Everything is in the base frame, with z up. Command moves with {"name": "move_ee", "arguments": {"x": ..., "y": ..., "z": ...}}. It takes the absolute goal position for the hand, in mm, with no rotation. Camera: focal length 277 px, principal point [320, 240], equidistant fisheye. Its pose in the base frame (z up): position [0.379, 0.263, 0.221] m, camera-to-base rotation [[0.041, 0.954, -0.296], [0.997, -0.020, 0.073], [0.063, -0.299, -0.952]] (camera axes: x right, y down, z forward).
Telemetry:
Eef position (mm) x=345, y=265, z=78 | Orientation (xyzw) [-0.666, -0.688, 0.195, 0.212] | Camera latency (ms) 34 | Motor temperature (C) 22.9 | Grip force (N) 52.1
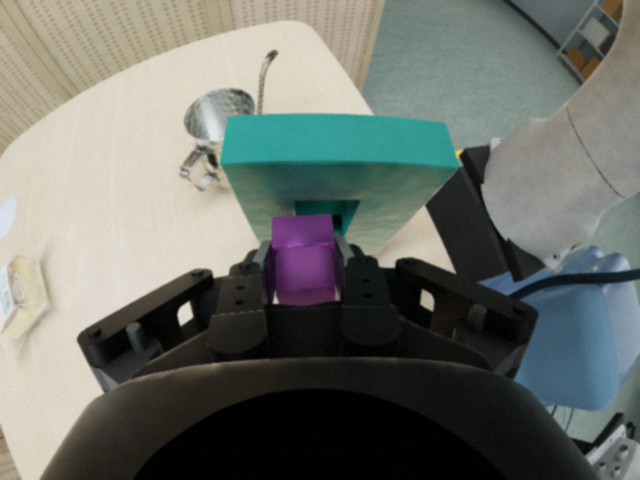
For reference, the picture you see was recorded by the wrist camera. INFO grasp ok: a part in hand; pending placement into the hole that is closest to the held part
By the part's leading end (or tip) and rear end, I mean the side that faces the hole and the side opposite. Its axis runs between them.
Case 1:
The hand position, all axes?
x=345, y=265, z=78
